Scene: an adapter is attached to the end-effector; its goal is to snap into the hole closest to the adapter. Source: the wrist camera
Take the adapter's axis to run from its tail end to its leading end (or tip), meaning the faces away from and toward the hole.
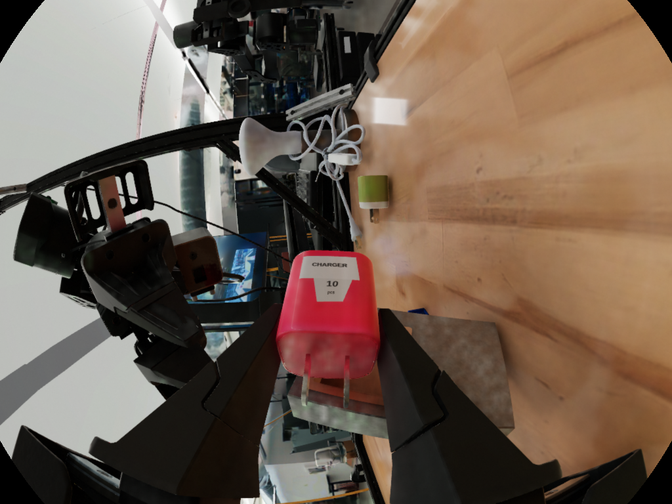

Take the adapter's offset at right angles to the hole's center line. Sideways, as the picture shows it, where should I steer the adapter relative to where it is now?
Further right

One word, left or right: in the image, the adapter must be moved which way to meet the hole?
right

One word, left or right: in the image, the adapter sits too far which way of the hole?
left

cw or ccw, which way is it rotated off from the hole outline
ccw

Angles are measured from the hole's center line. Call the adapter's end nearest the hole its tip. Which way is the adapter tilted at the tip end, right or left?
Left

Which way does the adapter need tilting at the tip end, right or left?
Right

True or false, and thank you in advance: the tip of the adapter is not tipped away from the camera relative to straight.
False
